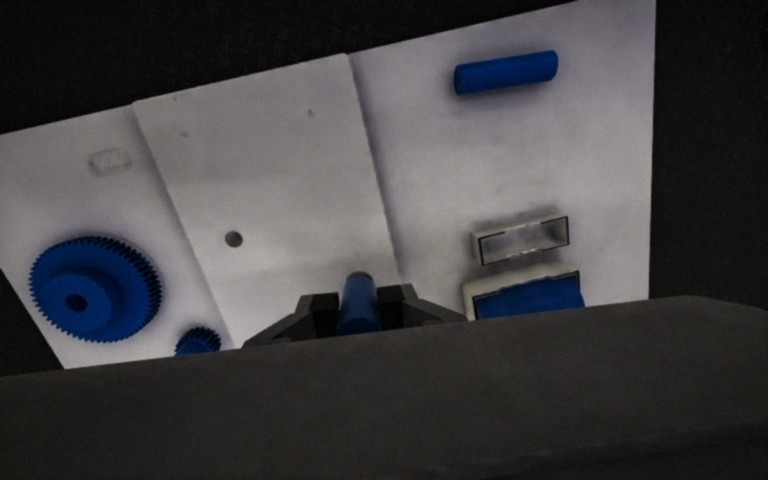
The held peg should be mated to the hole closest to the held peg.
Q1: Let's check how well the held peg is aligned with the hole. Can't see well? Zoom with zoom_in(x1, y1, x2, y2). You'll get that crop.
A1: zoom_in(290, 220, 470, 400)
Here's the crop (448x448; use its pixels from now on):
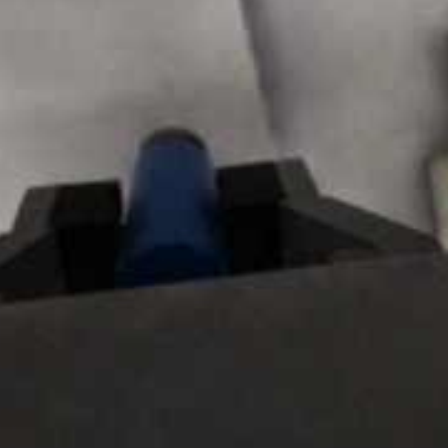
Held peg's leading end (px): (173, 178)
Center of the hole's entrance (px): (172, 161)
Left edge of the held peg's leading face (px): (132, 179)
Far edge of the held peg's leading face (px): (174, 217)
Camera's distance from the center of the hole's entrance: 18.4 cm
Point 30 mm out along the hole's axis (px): (174, 224)
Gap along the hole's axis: 30 mm
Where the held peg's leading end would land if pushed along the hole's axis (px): (172, 121)
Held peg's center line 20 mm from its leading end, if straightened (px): (174, 229)

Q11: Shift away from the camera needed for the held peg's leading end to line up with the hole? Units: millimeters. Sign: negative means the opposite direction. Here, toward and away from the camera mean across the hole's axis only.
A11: +10

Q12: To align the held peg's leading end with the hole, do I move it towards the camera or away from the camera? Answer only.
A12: Away

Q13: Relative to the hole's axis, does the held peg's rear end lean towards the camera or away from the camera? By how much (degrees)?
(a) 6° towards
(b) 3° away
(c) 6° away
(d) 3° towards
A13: a

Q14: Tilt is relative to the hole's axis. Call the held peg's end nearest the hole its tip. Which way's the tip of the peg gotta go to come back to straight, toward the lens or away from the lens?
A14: Toward
